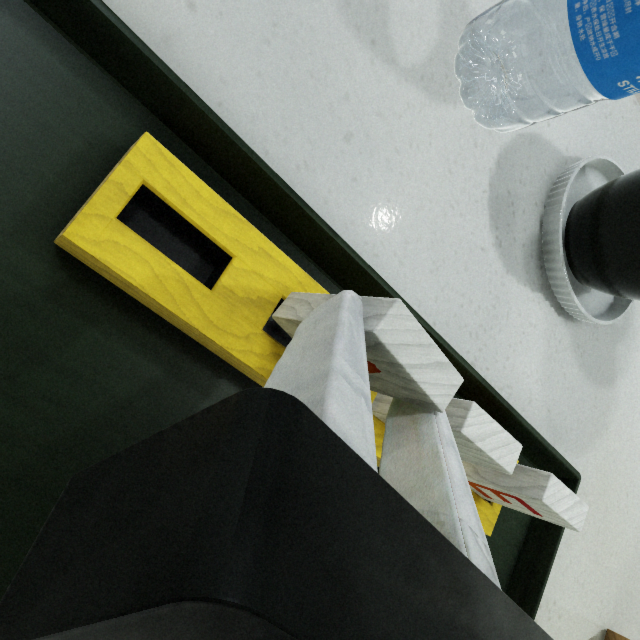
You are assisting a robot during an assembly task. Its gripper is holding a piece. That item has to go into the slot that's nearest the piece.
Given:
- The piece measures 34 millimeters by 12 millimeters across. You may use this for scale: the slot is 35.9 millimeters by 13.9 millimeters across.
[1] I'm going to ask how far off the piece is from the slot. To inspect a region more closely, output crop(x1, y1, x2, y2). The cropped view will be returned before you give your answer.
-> crop(220, 170, 500, 450)
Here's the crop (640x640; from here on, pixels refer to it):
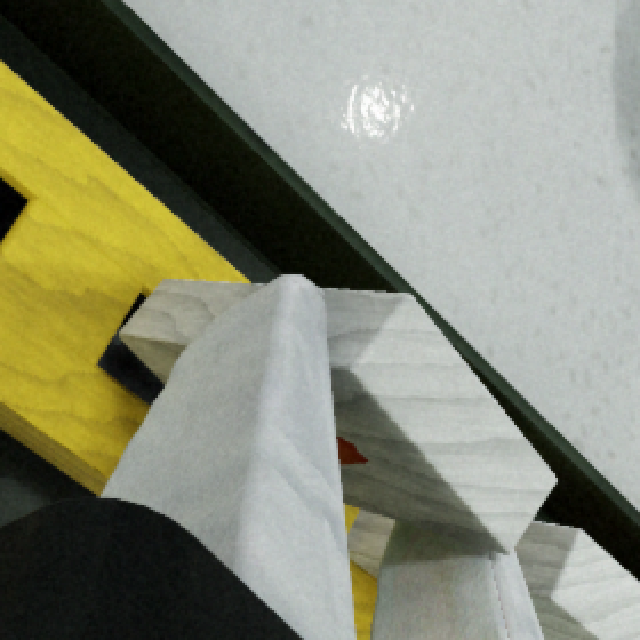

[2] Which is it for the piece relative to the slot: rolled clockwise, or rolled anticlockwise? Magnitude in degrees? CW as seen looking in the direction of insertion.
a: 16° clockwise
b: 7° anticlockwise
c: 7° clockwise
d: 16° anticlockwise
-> c

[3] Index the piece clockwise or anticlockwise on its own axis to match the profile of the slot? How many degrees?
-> anticlockwise, 7°

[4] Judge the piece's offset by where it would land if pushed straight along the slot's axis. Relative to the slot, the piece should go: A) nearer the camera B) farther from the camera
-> B

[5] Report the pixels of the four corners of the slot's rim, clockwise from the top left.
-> (143, 287), (296, 414), (257, 488), (96, 365)

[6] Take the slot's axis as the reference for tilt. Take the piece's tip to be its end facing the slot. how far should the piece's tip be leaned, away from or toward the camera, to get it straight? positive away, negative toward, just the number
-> -3°

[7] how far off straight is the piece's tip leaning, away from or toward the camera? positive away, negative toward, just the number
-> +3°

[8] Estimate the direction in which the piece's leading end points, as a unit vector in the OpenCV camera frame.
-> [-0.53, -0.08, 0.85]

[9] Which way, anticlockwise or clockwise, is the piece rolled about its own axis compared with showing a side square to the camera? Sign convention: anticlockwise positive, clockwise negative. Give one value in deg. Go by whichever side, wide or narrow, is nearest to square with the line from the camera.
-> -31

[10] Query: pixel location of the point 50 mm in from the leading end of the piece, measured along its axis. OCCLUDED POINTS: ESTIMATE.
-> (428, 423)

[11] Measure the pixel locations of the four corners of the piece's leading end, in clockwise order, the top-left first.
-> (164, 274), (297, 419), (253, 477), (114, 334)

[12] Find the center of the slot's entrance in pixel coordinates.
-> (202, 391)

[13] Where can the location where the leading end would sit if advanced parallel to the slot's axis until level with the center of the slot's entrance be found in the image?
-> (191, 377)

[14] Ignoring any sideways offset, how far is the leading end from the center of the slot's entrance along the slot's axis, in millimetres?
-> 5 mm
